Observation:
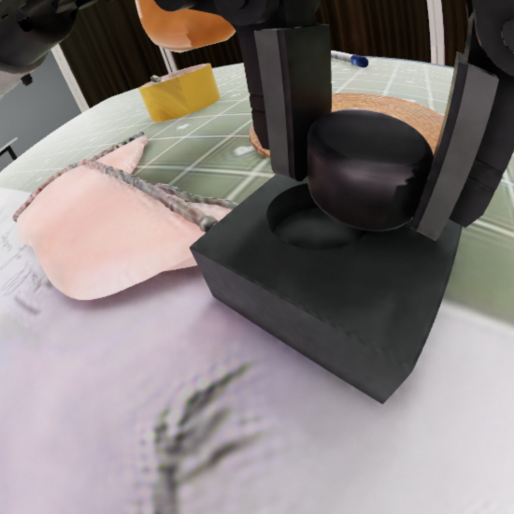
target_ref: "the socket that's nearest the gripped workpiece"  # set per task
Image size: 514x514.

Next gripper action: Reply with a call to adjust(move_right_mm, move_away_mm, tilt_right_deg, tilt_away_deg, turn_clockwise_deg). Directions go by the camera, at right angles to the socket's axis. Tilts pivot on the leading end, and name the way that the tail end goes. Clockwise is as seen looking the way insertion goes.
adjust(-12.2, 0.5, -6, 7, 0)
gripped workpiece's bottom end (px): [363, 191]
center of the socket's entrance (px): [319, 210]
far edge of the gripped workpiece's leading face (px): [360, 160]
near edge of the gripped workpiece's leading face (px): [365, 234]
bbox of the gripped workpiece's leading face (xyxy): [308, 159, 415, 234]
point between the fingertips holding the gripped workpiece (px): [368, 163]
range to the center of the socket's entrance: 8.2 cm
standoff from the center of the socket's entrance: 7 mm
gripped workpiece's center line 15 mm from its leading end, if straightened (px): [364, 139]
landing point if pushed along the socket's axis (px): [361, 213]
